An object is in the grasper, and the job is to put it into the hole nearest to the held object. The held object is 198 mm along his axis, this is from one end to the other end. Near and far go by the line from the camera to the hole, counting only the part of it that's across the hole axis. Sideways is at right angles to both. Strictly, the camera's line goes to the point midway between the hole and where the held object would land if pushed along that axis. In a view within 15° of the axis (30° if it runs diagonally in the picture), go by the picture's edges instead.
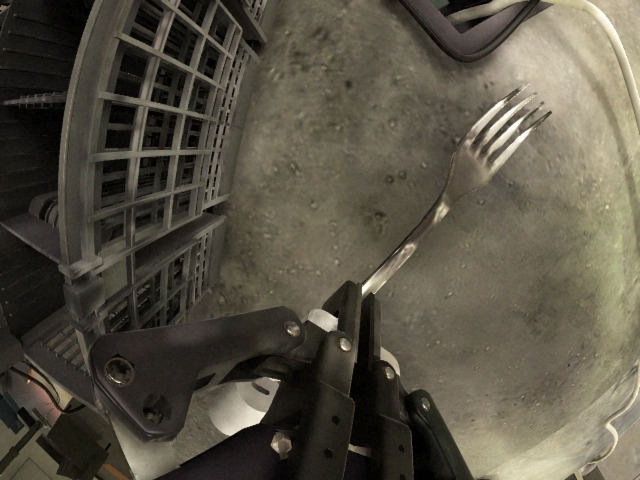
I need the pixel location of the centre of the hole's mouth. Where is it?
[260, 389]
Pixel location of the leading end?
[271, 378]
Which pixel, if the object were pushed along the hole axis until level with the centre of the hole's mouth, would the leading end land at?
[257, 391]
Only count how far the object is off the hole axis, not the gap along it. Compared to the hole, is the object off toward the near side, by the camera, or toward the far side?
Toward the near side, 3.6 mm.
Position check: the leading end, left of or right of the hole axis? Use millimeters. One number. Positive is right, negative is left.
-0.1
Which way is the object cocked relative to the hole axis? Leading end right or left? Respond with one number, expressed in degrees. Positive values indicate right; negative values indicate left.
-1.0
